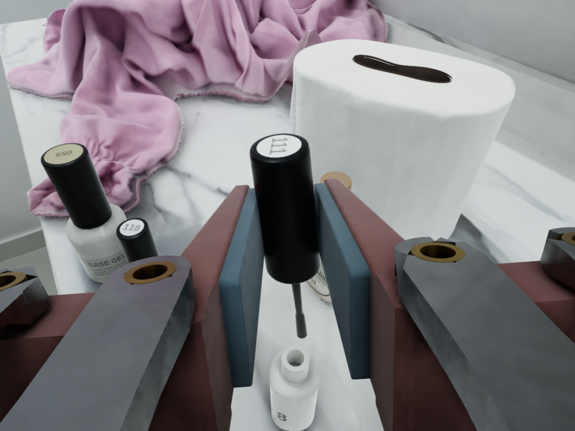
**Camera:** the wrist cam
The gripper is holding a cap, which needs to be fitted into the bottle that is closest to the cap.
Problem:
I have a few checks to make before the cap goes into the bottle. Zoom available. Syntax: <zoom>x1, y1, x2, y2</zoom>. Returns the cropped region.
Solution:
<zoom>240, 270, 360, 390</zoom>
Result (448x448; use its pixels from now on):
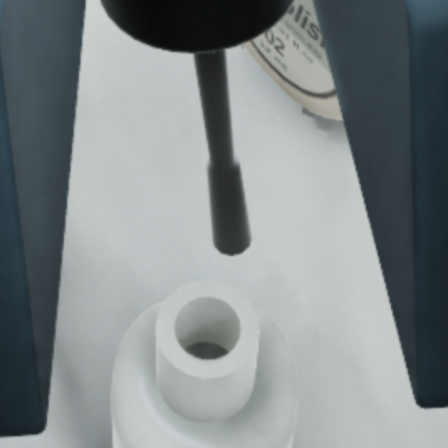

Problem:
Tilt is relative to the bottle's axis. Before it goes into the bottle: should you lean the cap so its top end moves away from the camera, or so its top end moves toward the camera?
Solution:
toward

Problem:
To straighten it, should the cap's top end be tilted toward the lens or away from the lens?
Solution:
Toward the lens, 3 degrees.

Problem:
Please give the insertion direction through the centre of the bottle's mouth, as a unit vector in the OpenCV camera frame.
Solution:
[-0.01, 0.73, 0.68]

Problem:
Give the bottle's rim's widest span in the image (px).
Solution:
67 px

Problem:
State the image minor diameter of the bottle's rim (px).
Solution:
63 px

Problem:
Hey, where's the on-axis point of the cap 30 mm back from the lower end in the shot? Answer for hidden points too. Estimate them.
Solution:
[207, 38]

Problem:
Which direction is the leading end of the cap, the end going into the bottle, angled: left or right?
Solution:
right

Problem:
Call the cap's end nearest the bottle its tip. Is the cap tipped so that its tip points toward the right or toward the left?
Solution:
Its tip points toward the right.

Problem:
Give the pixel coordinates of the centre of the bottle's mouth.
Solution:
[207, 327]

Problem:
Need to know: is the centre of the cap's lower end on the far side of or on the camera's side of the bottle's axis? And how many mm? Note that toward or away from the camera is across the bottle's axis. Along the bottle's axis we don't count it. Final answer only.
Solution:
far side, 1 mm

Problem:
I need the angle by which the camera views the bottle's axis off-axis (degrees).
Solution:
27°

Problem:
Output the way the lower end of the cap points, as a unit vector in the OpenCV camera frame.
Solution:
[0.09, 0.77, 0.63]

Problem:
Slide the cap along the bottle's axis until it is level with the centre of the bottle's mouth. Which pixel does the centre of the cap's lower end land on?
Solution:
[226, 324]

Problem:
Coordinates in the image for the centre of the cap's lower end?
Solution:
[232, 238]
